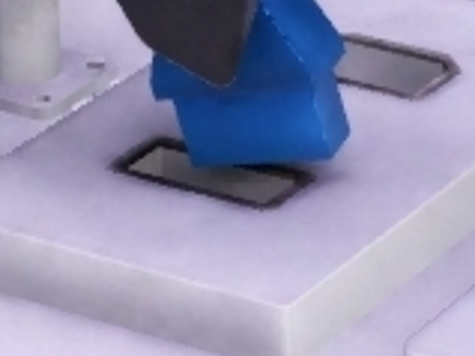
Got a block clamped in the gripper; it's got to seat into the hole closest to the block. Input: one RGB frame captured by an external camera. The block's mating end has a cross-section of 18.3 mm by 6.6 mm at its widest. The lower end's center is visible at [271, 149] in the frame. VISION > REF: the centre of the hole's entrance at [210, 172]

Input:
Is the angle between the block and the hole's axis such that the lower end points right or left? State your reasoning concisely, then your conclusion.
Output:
Lower end at [271, 149]
10 mm back along its center line: [249, 74]
If it were straight, that would be at [270, 71]
The difference has a component of 21.2 px left
At about 8.59 px/mm, that's 21.2 / 8.59 = 2.5 mm
Its top leans asin(2.5 / 10) = 14° that way, so its lower end points right
So: Right
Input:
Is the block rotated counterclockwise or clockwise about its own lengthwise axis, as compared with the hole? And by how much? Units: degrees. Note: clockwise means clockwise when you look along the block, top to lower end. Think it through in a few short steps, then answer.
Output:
Across its lower end, its midline runs from [202, 153] to [341, 146]
Matched to the hole, that would run from [207, 147] to [336, 152]
So it's rolled about 9° counterclockwise
So: 9 degrees counterclockwise
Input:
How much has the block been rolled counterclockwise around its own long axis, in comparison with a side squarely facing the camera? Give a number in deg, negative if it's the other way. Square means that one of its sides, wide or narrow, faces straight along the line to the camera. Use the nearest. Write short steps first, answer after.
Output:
Across its lower end, its midline runs from [202, 153] to [341, 146]
Square to the camera, that would run from [197, 171] to [346, 127]
So it's rolled about 30° clockwise
So: -30
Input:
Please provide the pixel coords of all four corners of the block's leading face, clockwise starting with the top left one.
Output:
[213, 139], [351, 132], [331, 160], [192, 167]
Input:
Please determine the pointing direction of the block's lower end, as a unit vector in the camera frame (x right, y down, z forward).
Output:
[0.26, 0.86, 0.44]
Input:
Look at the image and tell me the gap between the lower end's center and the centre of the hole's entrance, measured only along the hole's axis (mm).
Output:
3.4
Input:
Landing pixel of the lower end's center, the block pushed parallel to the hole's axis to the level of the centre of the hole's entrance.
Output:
[271, 176]
